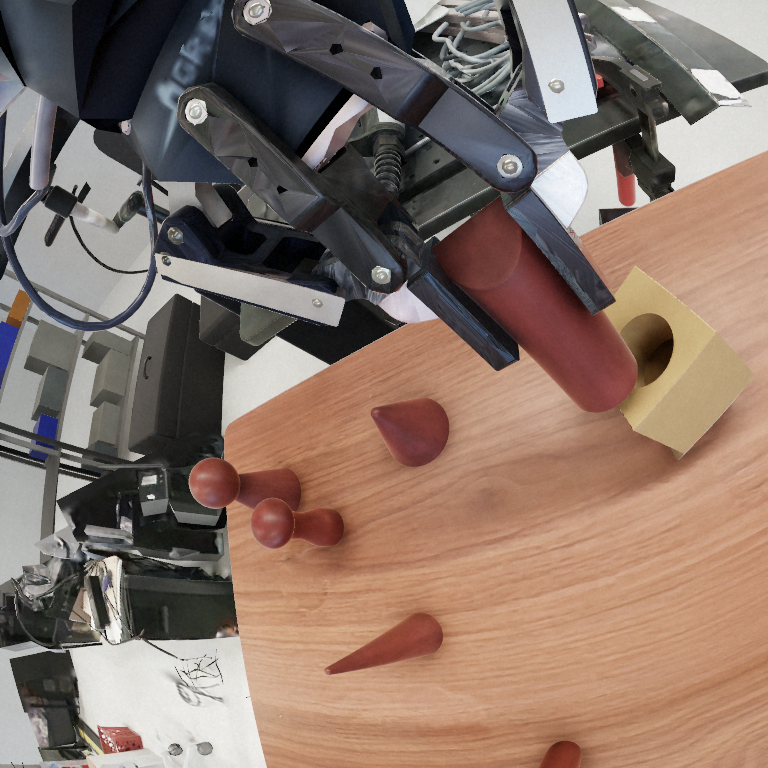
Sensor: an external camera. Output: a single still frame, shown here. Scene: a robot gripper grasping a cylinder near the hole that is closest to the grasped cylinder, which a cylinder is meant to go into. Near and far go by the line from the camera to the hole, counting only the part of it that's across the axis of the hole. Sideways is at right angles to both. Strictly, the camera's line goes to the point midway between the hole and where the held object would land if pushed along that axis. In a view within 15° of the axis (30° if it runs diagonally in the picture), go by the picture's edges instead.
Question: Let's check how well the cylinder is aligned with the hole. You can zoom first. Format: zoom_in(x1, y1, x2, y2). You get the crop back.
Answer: zoom_in(340, 150, 740, 550)
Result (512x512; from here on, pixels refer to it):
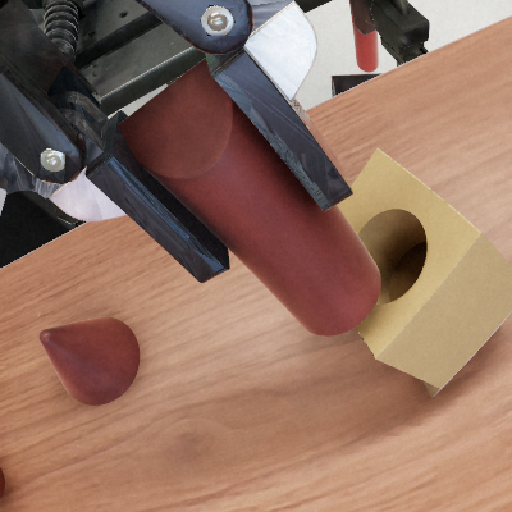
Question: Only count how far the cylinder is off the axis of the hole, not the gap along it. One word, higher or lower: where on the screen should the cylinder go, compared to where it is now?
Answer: higher
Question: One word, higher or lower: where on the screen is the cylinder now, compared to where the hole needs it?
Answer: lower
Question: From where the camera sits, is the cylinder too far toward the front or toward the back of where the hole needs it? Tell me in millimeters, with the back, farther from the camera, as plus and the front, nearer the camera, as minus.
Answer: +3 mm
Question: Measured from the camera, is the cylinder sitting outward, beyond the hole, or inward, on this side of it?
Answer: Outward
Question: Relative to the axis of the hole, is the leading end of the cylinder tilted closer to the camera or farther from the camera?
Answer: farther
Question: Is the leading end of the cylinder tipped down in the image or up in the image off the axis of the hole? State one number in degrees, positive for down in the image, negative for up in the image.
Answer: 16
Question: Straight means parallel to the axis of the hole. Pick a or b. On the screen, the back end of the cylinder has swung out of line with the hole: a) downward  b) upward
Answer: b
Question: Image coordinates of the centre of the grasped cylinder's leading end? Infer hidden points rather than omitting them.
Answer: (337, 292)
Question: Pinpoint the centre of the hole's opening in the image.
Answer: (385, 255)
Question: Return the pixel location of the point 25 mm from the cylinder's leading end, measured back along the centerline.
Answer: (295, 239)
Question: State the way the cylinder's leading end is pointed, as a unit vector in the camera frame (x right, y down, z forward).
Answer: [0.75, 0.51, 0.43]
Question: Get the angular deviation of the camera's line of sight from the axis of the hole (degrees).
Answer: 41
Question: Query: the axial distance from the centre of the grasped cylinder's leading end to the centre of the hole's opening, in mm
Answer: 7
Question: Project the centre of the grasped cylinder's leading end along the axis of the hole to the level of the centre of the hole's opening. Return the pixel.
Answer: (352, 300)
